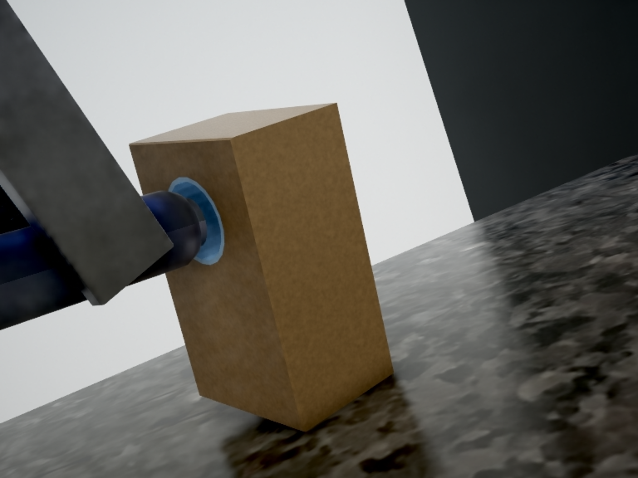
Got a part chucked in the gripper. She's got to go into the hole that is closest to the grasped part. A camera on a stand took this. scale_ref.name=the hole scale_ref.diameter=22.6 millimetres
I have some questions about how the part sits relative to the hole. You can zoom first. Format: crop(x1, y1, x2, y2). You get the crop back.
crop(0, 60, 320, 380)
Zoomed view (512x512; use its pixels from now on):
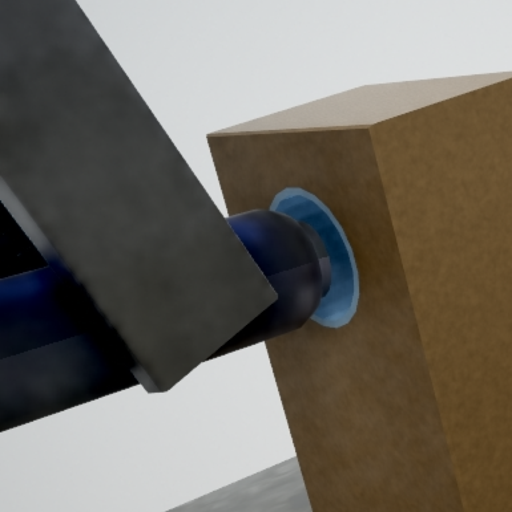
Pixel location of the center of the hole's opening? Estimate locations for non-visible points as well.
(311, 258)
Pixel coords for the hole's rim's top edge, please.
(286, 196)
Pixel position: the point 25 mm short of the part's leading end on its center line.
(176, 300)
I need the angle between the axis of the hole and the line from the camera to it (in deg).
59
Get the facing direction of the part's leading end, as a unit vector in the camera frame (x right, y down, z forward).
[0.74, -0.27, 0.62]
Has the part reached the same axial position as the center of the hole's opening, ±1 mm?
Yes
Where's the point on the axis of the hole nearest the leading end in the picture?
(309, 259)
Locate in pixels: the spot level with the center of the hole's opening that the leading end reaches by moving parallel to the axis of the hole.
(310, 259)
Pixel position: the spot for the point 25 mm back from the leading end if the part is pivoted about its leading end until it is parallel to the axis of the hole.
(181, 310)
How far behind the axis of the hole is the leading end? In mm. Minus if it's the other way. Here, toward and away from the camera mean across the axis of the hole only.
0.6
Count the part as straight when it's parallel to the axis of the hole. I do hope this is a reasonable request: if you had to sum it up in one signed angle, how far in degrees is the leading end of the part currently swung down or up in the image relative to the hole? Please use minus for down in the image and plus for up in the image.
-4°
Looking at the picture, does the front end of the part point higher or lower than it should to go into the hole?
lower
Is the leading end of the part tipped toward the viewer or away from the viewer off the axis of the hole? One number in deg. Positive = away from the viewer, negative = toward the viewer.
-1
